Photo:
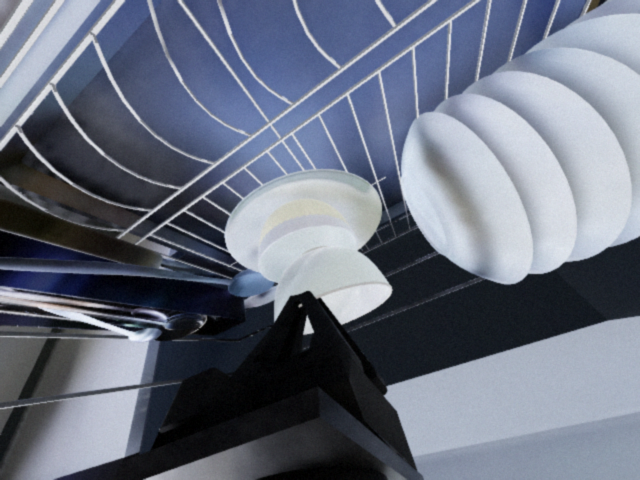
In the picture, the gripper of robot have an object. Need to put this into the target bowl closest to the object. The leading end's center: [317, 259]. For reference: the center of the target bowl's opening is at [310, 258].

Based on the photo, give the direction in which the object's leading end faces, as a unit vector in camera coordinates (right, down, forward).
[-0.29, -0.77, 0.57]
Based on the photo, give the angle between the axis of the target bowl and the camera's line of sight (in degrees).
60 deg
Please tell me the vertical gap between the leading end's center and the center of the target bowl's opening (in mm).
2.2 mm
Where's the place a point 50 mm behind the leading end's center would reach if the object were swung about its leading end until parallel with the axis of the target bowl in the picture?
[330, 301]
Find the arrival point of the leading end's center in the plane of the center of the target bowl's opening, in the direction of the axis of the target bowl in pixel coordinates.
[316, 257]
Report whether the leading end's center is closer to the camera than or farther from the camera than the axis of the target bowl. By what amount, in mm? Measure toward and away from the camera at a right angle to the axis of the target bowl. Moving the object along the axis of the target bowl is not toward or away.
Can't tell exactly from this view: probably between 6.0 mm closer and 4.0 mm farther. I'd look again from closer, or from another side.
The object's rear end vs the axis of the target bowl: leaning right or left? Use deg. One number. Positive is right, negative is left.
2
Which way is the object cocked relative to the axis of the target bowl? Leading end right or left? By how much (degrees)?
Left, 2 deg
